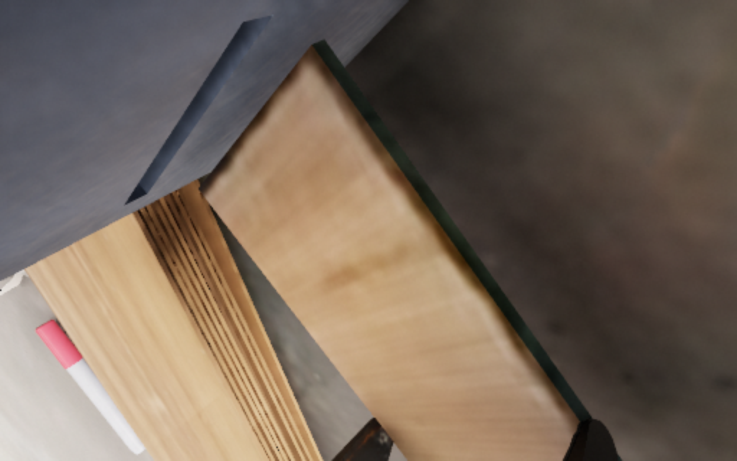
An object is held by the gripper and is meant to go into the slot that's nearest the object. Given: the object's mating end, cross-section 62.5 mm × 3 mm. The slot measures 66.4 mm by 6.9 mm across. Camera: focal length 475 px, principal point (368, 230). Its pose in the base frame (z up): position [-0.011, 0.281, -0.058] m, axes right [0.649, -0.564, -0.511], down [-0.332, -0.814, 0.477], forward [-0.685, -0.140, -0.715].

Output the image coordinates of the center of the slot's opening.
(182, 130)
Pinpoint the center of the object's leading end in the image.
(245, 131)
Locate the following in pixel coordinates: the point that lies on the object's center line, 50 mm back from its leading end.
(386, 322)
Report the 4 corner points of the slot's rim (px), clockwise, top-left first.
(243, 21), (273, 14), (147, 194), (123, 205)
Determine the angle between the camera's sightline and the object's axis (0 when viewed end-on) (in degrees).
79°
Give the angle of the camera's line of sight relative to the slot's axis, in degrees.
74°
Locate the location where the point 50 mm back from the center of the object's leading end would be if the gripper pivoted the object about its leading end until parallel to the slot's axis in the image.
(389, 321)
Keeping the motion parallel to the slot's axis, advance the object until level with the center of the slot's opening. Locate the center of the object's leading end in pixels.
(223, 102)
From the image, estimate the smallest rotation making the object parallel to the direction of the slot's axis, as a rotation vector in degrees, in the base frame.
[0, 0, 1]
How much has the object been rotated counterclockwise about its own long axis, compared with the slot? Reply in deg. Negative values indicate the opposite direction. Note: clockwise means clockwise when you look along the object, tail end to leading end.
8
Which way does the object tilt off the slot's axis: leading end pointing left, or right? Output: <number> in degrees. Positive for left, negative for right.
-1
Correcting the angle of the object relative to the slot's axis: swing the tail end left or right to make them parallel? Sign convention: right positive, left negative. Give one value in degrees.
1
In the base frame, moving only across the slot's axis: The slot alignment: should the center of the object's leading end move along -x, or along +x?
-x
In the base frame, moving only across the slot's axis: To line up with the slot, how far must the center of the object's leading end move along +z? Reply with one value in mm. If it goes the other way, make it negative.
7.7
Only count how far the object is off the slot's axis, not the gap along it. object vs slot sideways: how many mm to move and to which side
10.0 mm, left
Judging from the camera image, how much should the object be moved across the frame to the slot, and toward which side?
10.0 mm toward the left
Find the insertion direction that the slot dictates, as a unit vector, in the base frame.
[-0.05, 1.00, 0.00]
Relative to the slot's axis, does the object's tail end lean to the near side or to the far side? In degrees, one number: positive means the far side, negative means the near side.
1
